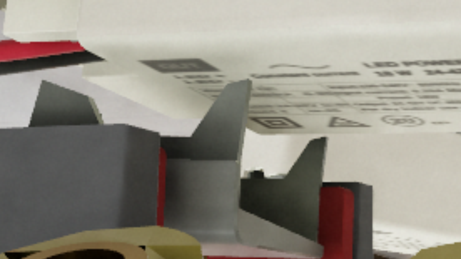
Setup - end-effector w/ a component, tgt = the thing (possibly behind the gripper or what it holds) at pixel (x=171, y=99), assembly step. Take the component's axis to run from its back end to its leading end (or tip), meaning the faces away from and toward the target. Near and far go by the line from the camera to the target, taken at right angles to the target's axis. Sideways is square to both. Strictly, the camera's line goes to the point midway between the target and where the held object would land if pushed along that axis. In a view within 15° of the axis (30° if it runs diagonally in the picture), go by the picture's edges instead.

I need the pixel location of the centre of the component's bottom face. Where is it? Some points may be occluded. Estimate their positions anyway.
(206, 110)
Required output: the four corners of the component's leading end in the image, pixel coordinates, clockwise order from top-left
(40, 73), (248, 78), (328, 137), (175, 133)
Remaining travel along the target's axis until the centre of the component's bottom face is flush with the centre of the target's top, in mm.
3.6 mm
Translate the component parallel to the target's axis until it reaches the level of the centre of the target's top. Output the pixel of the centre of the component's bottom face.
(209, 81)
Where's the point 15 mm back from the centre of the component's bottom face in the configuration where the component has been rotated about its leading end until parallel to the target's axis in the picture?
(194, 231)
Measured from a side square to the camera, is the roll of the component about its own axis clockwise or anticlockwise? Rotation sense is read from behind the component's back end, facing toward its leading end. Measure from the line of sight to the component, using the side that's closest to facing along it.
anticlockwise
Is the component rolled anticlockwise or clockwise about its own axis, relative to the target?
clockwise
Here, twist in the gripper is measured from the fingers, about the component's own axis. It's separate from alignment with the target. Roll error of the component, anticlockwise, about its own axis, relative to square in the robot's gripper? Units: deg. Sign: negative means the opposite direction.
-13
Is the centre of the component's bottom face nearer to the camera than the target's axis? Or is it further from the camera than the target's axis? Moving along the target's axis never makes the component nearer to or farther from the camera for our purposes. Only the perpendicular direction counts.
nearer
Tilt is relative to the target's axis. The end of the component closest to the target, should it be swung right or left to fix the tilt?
It should be swung right.
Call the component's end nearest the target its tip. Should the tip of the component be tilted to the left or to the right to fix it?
The tip should be tilted to the right.
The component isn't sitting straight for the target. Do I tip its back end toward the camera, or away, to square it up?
Toward
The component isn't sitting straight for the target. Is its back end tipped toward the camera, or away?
Away
